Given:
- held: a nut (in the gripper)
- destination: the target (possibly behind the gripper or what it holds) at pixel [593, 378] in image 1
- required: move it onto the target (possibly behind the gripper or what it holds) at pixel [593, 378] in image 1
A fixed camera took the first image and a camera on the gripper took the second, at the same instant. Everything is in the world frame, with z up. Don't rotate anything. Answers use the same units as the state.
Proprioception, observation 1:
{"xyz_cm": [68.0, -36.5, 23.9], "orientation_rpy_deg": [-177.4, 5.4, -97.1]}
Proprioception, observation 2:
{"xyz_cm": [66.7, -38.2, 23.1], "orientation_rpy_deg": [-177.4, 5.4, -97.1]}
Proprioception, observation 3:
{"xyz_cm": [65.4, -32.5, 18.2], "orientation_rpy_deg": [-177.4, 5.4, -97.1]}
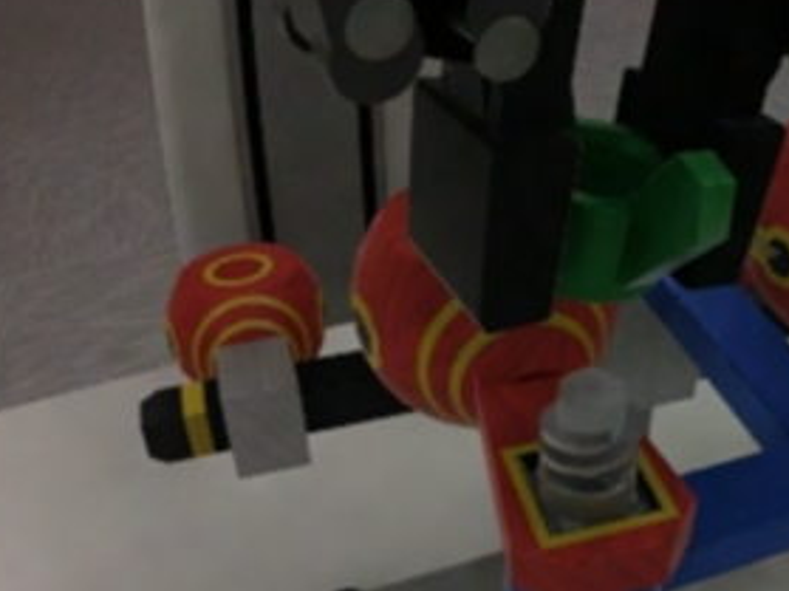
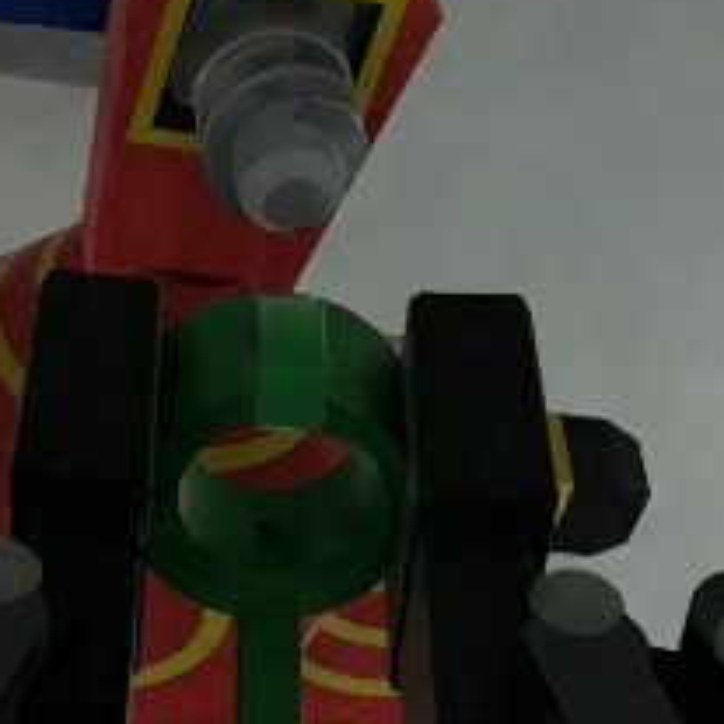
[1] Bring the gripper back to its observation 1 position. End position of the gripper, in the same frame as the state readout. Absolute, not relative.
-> [68.0, -36.5, 23.9]
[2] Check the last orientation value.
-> [-177.4, 5.4, -97.1]
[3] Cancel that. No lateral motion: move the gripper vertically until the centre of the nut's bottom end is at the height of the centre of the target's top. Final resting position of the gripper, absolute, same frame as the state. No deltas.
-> [65.4, -32.5, 17.1]
